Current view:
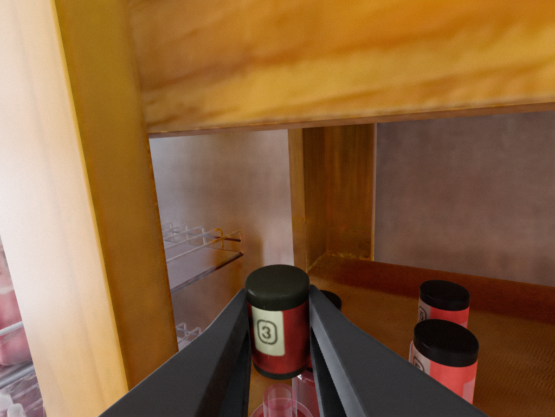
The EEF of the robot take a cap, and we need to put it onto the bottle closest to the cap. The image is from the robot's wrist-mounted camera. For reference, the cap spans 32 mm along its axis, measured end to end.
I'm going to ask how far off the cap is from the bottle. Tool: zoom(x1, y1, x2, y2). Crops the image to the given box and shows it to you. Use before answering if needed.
zoom(160, 167, 410, 417)
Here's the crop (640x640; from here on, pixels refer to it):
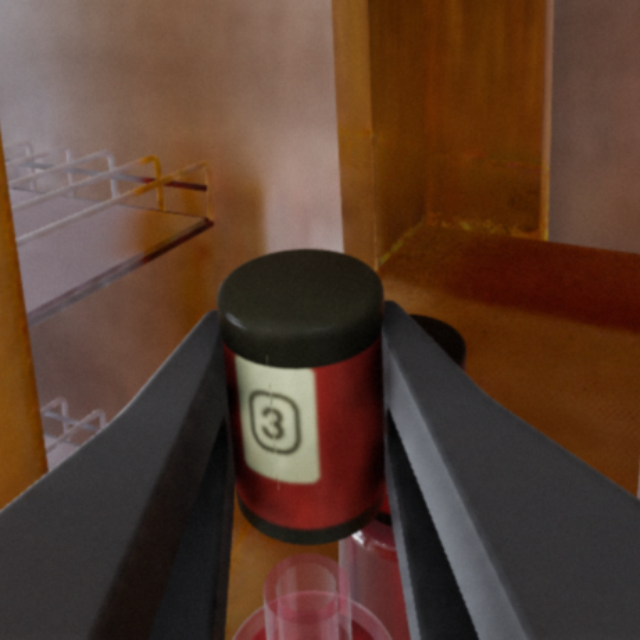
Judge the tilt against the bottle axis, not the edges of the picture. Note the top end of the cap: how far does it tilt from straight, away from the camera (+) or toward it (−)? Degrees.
-3°
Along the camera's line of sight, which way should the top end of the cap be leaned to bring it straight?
Away from the camera
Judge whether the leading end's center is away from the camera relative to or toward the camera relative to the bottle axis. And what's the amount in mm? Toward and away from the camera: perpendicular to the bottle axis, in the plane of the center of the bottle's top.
toward, 1.5 mm
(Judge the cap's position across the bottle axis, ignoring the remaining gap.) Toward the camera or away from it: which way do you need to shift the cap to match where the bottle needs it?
Away
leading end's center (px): (311, 483)
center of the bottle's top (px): (306, 586)
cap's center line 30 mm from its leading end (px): (300, 295)
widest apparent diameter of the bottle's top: 87 px
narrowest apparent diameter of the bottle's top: 70 px
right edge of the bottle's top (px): (350, 584)
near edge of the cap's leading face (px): (315, 545)
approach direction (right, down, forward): [0.05, 0.97, 0.22]
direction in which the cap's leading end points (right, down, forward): [0.05, 0.96, 0.27]
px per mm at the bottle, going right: 6.7
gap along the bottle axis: 18.9 mm
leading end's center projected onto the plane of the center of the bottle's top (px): (317, 594)
